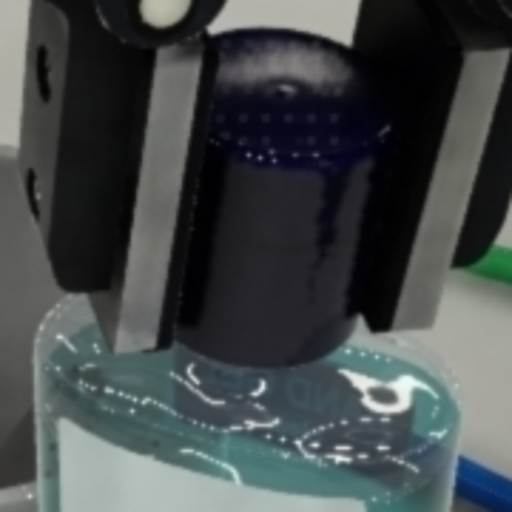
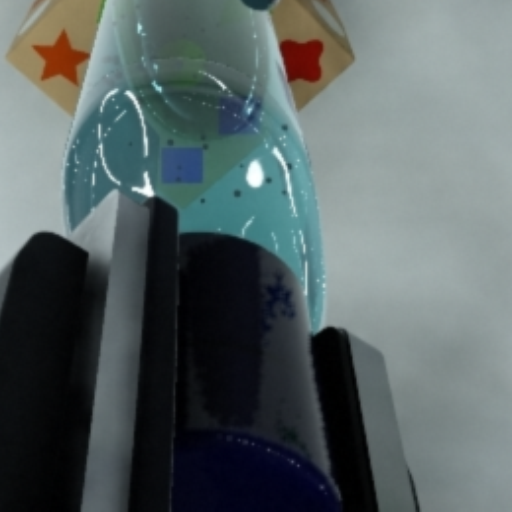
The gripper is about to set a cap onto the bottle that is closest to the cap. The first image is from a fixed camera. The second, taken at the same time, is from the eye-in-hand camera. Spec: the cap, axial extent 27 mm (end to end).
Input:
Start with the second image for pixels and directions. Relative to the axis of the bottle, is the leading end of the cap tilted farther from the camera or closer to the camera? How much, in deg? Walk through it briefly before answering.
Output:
If it were straight, the cap would be seen about 38° from end-on
It's seen about 44° from end-on
Its tail end leans 44 - 38 = 6° farther from the camera, so its leading end points closer to the camera
=> closer, 6°

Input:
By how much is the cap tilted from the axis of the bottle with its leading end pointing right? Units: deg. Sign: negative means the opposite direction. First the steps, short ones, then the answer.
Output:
Leading end at [199, 314]
20 mm back along its center line: [200, 469]
If it were straight, that would be at [201, 453]
The difference has a component of 1.1 px left
At about 10.98 px/mm, that's 1.1 / 10.98 = 0.1 mm
Its tail end leans asin(0.1 / 20) = 0° that way
=> 0
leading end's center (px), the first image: [251, 299]
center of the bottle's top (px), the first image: [247, 332]
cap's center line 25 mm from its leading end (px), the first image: [283, 103]
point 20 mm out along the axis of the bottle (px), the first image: [255, 175]
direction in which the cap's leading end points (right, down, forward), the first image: [-0.11, 0.67, 0.73]
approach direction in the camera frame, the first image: [-0.03, 0.72, 0.69]
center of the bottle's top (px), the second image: [199, 287]
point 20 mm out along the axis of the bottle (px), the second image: [201, 413]
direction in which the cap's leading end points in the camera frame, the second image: [0.00, -0.54, 0.84]
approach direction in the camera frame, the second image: [0.00, -0.44, 0.90]
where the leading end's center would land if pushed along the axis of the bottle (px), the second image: [199, 289]
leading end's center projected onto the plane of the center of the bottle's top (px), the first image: [249, 333]
